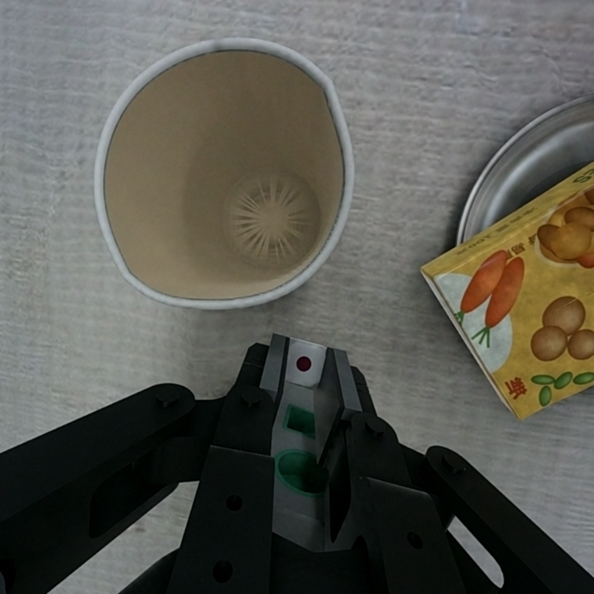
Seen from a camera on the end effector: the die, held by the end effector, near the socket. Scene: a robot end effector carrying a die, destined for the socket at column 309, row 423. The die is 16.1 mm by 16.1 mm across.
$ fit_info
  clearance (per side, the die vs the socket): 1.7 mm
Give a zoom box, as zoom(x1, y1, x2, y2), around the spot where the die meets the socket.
zoom(150, 270, 390, 510)
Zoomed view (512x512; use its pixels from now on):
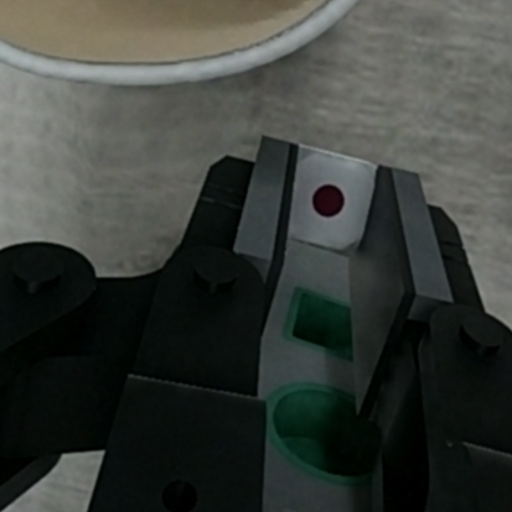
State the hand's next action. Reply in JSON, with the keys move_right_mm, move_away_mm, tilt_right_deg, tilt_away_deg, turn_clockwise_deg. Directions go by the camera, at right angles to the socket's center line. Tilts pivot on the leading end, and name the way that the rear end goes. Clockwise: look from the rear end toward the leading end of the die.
{"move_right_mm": 10.6, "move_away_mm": 15.9, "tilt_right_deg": 4, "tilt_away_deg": -13, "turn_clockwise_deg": 8}
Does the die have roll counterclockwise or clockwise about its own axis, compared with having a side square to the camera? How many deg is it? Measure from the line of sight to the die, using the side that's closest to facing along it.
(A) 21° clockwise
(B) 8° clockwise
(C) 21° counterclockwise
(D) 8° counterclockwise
D
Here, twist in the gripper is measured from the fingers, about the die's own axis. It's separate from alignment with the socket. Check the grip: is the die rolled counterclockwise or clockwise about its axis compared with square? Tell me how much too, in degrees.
counterclockwise, 1°
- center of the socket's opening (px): (340, 326)
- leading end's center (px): (312, 237)
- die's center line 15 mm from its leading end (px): (332, 158)
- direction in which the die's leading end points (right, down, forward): [-0.25, 0.96, -0.10]
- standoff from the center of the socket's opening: 23.2 mm
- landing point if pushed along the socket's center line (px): (277, 347)
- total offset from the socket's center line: 19.2 mm
